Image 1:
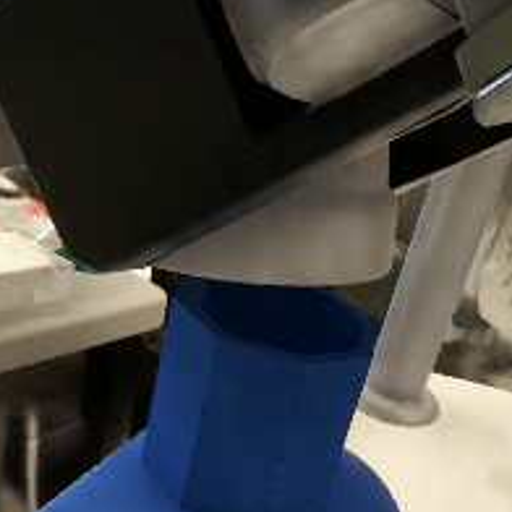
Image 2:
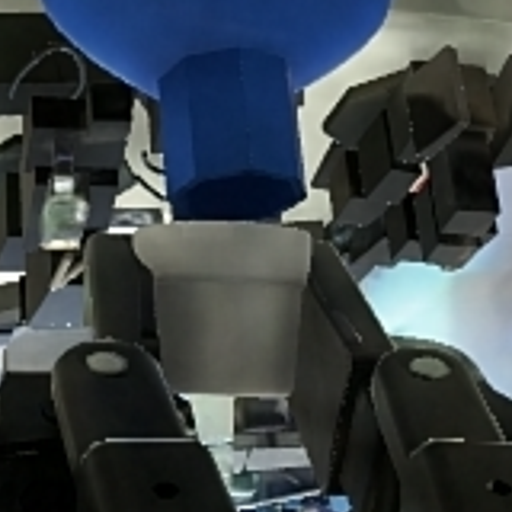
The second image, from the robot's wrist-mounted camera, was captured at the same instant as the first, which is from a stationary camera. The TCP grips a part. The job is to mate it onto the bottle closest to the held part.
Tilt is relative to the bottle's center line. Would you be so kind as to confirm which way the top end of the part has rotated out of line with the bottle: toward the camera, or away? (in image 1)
Away

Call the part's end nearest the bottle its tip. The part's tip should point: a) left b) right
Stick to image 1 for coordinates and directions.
a

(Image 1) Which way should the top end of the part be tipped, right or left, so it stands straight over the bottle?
It should be tipped right.

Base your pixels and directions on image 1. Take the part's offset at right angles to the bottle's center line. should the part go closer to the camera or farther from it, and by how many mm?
closer to the camera, 3.6 mm

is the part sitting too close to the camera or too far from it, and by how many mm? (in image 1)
too far from the camera, 3.6 mm

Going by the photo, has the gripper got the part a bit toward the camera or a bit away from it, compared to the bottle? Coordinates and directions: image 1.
A bit away from the camera, 3.6 mm.

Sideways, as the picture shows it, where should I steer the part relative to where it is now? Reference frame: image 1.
Further right
